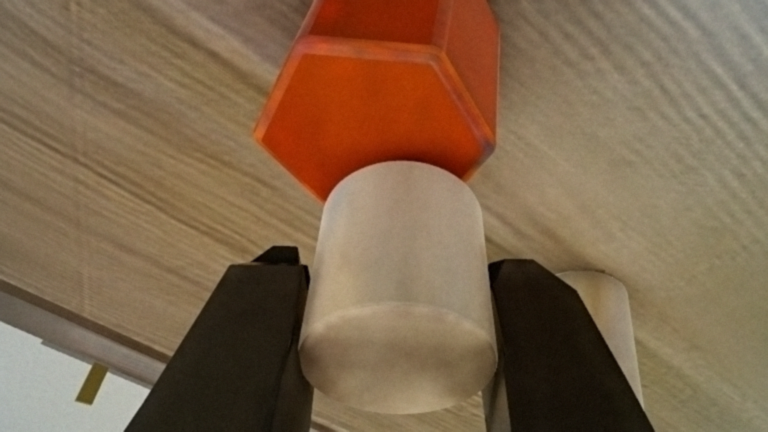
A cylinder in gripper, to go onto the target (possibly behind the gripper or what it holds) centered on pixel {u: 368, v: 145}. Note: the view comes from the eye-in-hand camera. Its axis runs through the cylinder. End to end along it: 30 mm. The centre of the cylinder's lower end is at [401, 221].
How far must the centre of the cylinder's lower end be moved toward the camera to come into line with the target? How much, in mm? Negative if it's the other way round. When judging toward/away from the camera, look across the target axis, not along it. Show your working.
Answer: Leading end at [401, 221], target at [368, 145]
Gap along the axis ≈ 4.6 mm
Pushed straight on, it lands at [405, 203]
Its miss has a component of 49.6 px away from the camera
Scale that way ≈ 4.0 px/mm
Offset = 49.6 / 4.0 = 12.4 mm
Answer: 12.4
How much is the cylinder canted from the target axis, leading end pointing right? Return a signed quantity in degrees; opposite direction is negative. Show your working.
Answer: Leading end at [401, 221]
20 mm back along its center line: [400, 310]
If it were straight, that would be at [385, 315]
The difference has a component of 13.4 px right
At about 6.34 px/mm, that's 13.4 / 6.34 = 2.1 mm
Its rear end leans asin(2.1 / 20) = 6° that way, so its leading end points left
Answer: -6
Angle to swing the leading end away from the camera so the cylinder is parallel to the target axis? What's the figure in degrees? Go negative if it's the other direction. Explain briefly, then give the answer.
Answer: Leading end at [401, 221]
20 mm back along its center line: [400, 310]
If it were straight, that would be at [385, 315]
The difference has a component of 6.5 px toward the camera
At about 3.44 px/mm, that's 6.5 / 3.44 = 1.9 mm
Its rear end leans asin(1.9 / 20) = 5° that way, so its leading end points away from the camera
Answer: -5
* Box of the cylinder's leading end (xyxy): [323, 159, 481, 273]
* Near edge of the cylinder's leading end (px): [417, 160]
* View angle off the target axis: 42°
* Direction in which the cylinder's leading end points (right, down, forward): [0.04, -0.69, 0.73]
